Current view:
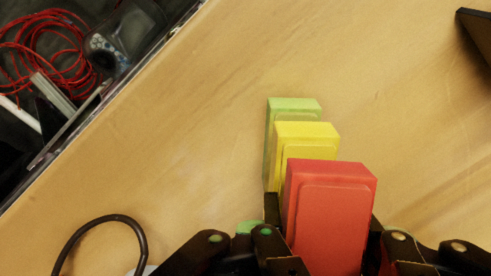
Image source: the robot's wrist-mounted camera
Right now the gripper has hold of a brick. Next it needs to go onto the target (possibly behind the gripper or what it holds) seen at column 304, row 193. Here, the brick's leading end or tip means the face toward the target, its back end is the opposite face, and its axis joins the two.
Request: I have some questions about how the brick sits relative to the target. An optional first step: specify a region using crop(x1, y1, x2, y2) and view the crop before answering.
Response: crop(200, 56, 420, 276)
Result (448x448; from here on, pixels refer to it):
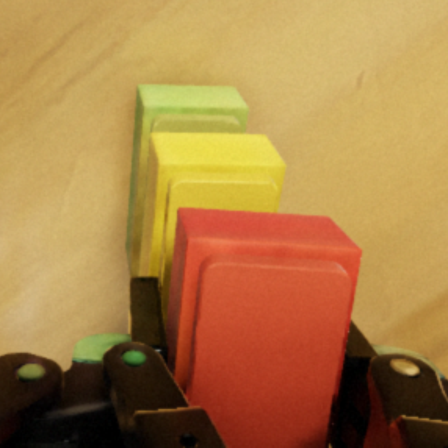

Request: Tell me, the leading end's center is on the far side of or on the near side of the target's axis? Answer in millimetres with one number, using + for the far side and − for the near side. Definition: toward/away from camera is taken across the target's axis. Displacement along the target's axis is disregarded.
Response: -3

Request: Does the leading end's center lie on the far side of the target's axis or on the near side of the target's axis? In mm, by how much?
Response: 3 mm to the near side

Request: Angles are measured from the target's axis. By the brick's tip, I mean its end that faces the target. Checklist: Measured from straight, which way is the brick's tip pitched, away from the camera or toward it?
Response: The tip is pitched 13° away from the camera.

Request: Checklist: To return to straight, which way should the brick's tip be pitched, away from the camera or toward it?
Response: The tip should be pitched 13° toward the camera.

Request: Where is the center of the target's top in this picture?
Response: [211, 279]

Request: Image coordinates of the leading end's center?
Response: [236, 346]

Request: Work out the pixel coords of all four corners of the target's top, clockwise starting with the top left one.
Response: [170, 179], [281, 181], [247, 364], [151, 364]

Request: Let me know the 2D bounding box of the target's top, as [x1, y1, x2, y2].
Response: [151, 179, 281, 364]

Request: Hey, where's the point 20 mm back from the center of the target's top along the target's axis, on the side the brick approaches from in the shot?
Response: [228, 330]

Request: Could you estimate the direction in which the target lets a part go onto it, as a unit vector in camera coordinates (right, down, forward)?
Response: [-0.03, -0.45, 0.89]

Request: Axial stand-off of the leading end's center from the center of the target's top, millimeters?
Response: 29 mm

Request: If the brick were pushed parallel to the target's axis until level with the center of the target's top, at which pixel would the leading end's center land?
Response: [211, 269]

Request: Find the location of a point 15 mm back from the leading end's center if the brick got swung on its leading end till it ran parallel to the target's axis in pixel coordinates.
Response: [253, 398]
